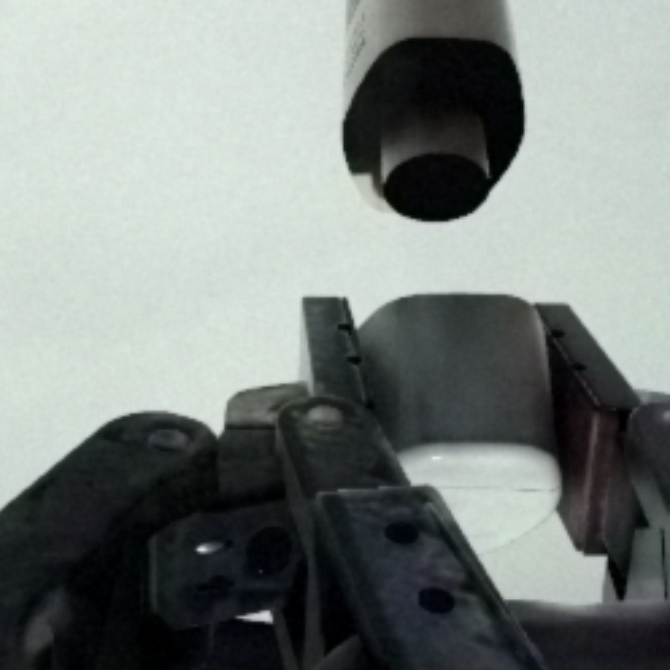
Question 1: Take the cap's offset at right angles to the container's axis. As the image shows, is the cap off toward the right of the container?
No

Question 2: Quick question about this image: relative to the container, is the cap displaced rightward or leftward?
It's displaced leftward.

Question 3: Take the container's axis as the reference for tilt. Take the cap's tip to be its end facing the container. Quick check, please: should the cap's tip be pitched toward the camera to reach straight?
No

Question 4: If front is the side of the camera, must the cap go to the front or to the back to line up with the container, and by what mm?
To the front, 5.7 mm.

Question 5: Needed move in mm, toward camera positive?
5.7 mm

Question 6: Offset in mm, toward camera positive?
-5.7 mm

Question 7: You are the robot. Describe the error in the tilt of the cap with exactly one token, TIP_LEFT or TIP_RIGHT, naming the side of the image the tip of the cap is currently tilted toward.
TIP_LEFT

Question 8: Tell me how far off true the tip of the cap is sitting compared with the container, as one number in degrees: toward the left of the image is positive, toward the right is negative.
2°
